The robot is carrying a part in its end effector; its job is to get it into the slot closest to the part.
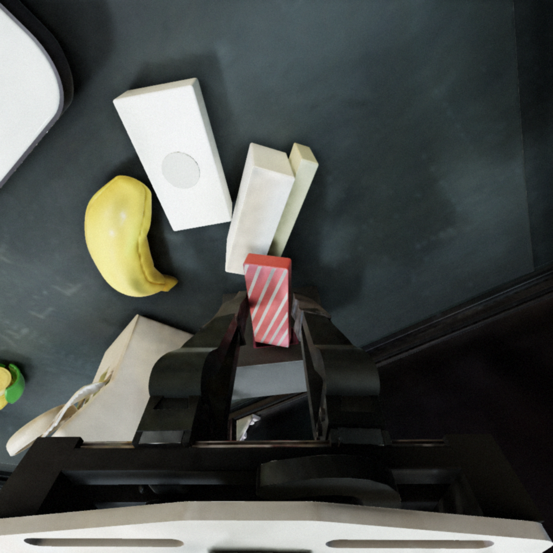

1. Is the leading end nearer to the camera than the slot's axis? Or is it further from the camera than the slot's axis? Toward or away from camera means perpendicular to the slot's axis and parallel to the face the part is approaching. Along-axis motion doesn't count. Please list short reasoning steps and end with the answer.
Leading end at [273, 339], slot at [275, 337]
Gap along the axis ≈ 2.1 mm
Pushed straight in, it lands at [273, 341]
Its miss has a component of 3.6 px nearer to the camera
Scale that way ≈ 1.16 px/mm
Offset = 3.6 / 1.16 = 3.1 mm
So: Nearer
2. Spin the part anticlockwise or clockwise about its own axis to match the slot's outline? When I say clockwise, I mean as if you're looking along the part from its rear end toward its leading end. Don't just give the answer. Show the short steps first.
Across its leading end, its midline runs from [256, 336] to [290, 342]
Matched to the slot, that would run from [255, 341] to [290, 337]
So it's rolled about 19° clockwise
So: Anticlockwise
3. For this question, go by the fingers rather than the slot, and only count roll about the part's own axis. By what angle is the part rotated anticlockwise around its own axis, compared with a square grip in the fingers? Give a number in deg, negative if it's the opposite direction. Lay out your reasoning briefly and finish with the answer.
Across its leading end, its midline runs from [256, 336] to [290, 342]
Square in the fingers, that would run from [255, 339] to [290, 339]
So it's rolled about 13° clockwise
So: -13
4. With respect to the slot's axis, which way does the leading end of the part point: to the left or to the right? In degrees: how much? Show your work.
Leading end at [273, 339]
50 mm back along its center line: [269, 292]
If it were straight, that would be at [269, 291]
The difference has a component of 0.4 px to the left
At about 1.67 px/mm, that's 0.4 / 1.67 = 0.2 mm
Its rear end leans asin(0.2 / 50) = 0° that way
So: 0°
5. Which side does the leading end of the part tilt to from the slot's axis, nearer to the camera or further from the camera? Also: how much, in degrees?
1° further
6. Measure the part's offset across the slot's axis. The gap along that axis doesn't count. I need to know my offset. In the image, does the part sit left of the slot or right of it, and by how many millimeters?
Left of it, 1.7 mm
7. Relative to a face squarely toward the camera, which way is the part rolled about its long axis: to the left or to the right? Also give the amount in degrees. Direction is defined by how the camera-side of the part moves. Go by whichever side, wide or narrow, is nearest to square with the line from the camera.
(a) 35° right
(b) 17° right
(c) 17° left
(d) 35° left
c
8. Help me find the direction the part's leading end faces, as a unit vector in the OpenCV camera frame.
[0.03, 0.72, 0.70]
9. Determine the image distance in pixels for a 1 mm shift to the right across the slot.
1.4
